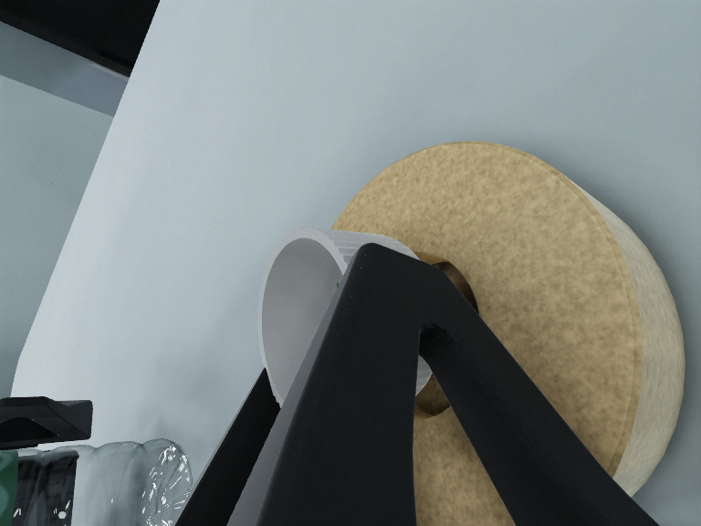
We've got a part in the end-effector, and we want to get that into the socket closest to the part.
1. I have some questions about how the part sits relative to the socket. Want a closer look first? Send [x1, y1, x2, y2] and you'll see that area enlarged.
[240, 130, 610, 500]
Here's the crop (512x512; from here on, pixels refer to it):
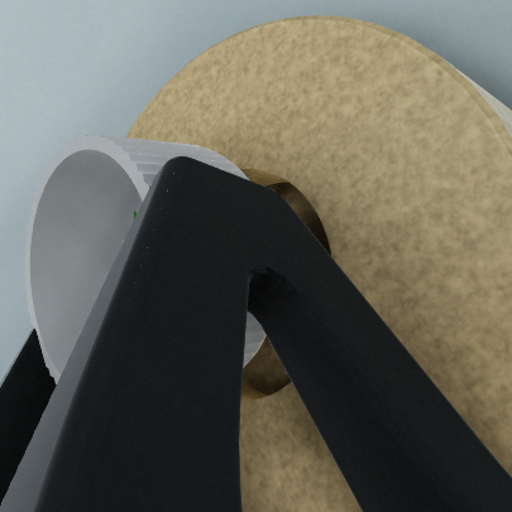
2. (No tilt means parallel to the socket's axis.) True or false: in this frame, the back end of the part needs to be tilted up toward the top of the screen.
True
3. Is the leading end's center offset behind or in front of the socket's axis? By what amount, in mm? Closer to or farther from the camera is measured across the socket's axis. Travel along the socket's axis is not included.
0.2 mm in front
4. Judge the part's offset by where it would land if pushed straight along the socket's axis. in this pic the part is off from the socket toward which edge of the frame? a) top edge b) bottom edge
a
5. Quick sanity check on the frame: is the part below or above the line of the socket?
Above
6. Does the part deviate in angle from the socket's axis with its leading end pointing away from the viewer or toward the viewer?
toward
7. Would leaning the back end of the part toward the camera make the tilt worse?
No
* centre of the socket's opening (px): (232, 279)
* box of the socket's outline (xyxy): [156, 168, 333, 400]
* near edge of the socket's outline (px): (333, 294)
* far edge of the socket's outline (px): (157, 268)
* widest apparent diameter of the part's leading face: 236 px
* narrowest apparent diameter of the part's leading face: 155 px
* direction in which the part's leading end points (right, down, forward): [0.80, 0.03, 0.60]
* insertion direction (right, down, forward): [0.75, 0.19, 0.63]
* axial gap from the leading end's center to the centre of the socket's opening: 8.2 mm
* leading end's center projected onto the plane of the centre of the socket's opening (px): (234, 268)
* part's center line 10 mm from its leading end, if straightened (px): (136, 254)
